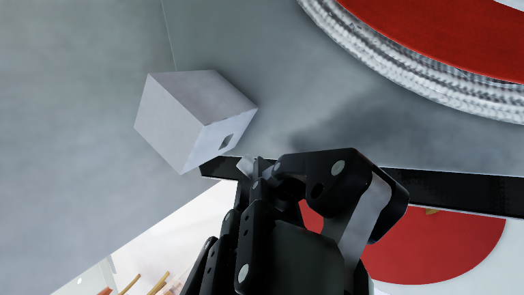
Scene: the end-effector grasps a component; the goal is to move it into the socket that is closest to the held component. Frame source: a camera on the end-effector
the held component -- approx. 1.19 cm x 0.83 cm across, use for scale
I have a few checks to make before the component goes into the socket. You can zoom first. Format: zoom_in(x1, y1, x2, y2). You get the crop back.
zoom_in(190, 100, 290, 200)
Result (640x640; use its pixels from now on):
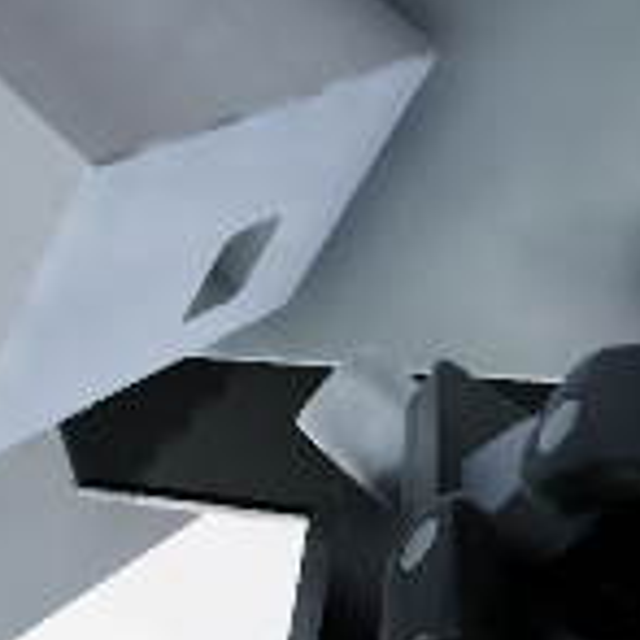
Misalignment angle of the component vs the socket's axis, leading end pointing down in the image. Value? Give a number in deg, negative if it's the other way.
0
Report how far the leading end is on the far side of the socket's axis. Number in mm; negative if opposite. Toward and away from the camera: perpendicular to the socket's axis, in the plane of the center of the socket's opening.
-2
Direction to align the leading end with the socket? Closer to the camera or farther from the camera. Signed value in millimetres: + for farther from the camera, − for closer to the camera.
2
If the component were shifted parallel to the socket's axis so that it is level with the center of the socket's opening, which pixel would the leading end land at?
(219,274)
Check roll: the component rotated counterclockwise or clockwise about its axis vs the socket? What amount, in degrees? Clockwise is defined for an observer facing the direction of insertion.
clockwise, 17°
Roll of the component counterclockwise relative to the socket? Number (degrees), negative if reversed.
-17
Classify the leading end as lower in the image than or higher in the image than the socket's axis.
lower
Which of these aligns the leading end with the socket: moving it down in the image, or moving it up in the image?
up
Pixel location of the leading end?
(333,380)
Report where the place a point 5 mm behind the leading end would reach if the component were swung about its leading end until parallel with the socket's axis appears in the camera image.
(363,408)
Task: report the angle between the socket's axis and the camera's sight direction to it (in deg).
72°
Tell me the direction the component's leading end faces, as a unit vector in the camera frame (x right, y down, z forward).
[-0.73, -0.67, 0.17]
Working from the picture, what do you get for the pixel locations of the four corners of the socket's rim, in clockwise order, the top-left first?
(229,235), (288,209), (237,297), (178,326)
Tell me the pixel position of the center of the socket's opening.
(233,267)
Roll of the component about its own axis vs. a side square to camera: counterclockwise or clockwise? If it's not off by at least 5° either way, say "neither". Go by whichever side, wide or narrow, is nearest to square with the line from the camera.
counterclockwise
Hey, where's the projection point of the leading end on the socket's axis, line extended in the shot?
(345,372)
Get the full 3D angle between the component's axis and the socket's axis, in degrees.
2°
